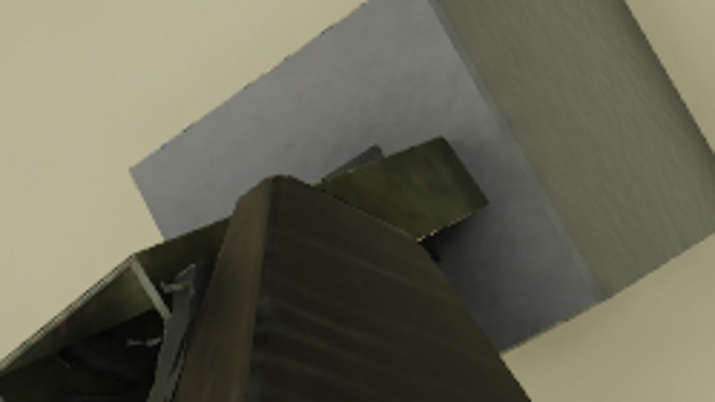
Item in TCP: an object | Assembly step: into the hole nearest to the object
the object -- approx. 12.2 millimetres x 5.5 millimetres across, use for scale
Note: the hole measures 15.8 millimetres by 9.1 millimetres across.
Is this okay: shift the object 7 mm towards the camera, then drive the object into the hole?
No. That move goes the wrong way. Tilt the object's back end 3° up in the image, pivoting on its leading end. Turn it 4° clockwise, as seen from its back end. Shift the object 7 mm away from the camera. Then slide it straight in.
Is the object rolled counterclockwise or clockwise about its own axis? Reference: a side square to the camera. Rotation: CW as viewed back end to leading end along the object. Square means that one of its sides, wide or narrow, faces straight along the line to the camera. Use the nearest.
Counterclockwise
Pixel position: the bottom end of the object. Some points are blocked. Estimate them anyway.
[400, 216]
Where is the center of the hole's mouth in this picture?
[324, 252]
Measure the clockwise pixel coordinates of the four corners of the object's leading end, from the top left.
[316, 229], [442, 134], [489, 203], [360, 295]
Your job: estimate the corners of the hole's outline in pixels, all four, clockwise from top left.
[217, 245], [377, 142], [441, 259], [275, 356]
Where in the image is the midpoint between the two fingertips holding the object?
[222, 329]
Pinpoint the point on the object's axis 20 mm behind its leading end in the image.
[240, 291]
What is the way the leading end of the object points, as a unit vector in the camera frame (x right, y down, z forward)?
[0.47, -0.15, 0.87]
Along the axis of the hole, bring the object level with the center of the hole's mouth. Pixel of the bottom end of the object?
[408, 214]
